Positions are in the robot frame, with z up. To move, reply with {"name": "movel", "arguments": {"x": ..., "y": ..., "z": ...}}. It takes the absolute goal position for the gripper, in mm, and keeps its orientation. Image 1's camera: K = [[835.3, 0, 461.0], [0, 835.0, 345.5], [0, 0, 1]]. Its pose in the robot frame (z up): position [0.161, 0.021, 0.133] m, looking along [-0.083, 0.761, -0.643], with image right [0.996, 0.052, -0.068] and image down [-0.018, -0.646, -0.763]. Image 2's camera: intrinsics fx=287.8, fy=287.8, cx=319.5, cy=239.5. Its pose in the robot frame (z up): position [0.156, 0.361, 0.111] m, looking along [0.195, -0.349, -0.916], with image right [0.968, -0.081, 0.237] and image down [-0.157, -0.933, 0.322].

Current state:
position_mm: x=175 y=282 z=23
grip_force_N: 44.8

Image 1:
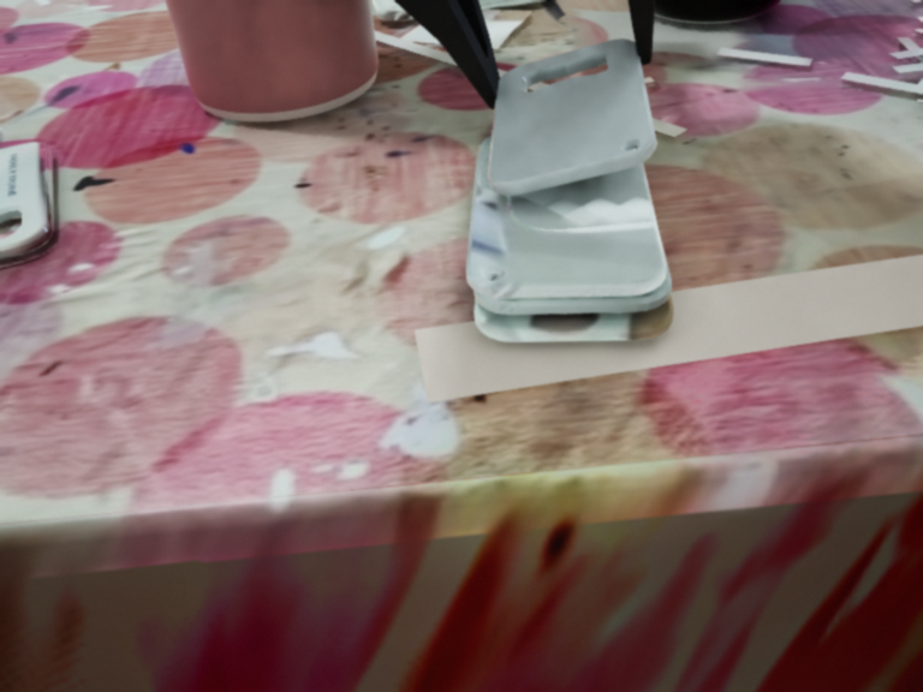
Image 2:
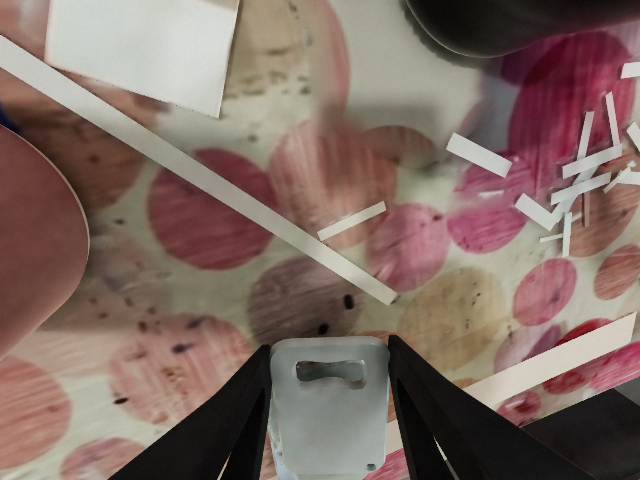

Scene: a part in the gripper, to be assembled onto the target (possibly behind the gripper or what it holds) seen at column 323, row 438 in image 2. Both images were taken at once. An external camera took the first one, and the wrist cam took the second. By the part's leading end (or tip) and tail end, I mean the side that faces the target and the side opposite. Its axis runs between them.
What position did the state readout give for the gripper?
x=175 y=282 z=23
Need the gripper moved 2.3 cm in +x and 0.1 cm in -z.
{"name": "movel", "arguments": {"x": 198, "y": 282, "z": 22}}
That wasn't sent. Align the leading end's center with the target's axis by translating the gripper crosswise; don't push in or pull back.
{"name": "movel", "arguments": {"x": 171, "y": 252, "z": 23}}
